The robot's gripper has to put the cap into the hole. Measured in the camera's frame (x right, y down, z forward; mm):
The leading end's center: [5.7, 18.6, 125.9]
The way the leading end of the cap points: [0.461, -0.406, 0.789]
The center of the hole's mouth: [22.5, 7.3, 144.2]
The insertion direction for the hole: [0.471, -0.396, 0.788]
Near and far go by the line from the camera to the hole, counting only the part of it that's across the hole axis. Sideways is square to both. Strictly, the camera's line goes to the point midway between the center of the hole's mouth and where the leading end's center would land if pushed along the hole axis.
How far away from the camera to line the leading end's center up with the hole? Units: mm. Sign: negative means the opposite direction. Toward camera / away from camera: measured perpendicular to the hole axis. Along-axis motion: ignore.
-4.0
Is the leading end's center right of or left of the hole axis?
left
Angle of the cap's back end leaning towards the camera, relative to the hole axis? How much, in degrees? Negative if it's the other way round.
0
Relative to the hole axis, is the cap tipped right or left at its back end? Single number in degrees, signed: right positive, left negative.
1
